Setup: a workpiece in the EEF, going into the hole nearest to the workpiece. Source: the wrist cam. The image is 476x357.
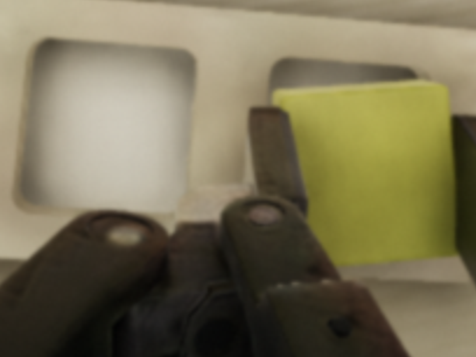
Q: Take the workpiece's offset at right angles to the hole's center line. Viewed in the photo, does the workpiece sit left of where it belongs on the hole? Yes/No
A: Yes

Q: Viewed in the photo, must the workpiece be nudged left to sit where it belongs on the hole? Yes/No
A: No

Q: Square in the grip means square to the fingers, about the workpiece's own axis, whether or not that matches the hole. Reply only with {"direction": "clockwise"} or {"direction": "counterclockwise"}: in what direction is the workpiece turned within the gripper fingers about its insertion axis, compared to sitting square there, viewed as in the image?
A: {"direction": "counterclockwise"}

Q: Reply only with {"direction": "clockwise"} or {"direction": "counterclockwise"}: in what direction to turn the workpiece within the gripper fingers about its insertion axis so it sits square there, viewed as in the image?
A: {"direction": "clockwise"}

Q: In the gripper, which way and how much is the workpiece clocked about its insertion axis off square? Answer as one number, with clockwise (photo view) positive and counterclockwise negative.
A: -6°

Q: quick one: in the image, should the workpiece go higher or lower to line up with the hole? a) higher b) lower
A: a

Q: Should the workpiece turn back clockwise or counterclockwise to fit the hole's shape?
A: clockwise
